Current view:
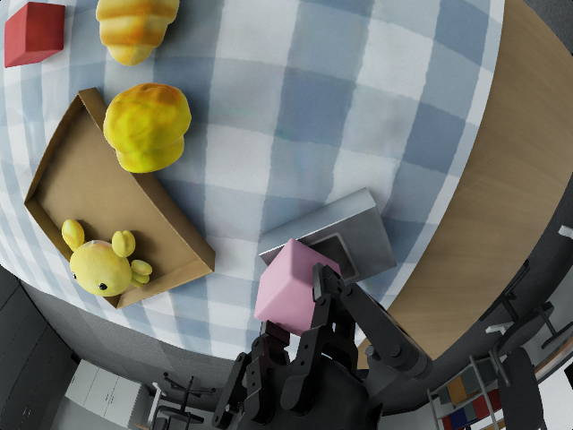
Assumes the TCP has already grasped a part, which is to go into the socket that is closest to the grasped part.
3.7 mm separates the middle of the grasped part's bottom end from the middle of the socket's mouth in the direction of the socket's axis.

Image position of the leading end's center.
[299, 270]
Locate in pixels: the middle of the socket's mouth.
[320, 267]
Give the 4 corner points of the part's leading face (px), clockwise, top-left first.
[291, 236], [339, 263], [305, 298], [260, 275]
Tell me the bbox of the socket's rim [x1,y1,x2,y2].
[280, 234, 356, 293]
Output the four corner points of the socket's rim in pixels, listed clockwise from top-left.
[280, 257], [336, 234], [356, 274], [306, 293]
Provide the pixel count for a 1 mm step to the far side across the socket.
0.8
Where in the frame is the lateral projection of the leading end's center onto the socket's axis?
[320, 270]
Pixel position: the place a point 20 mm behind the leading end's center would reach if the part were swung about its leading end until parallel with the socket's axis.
[299, 287]
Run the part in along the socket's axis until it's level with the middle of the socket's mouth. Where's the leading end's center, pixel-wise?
[299, 267]
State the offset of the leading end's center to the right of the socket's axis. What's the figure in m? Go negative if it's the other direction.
-0.0181
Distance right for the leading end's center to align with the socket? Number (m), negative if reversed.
0.0181
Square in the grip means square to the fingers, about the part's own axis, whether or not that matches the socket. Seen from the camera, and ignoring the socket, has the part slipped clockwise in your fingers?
No
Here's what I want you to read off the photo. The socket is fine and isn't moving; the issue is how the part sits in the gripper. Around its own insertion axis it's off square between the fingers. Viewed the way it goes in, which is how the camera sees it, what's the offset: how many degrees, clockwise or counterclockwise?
10 degrees counterclockwise
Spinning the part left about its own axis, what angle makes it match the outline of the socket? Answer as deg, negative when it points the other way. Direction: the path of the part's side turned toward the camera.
-28
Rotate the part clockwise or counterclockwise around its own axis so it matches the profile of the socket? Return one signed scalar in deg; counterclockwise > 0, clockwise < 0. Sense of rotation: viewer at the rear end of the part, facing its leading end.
-28
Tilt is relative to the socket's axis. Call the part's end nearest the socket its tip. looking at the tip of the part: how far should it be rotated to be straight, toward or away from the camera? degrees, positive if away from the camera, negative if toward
-6°
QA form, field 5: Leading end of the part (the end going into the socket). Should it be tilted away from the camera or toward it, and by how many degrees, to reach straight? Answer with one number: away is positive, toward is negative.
-6°
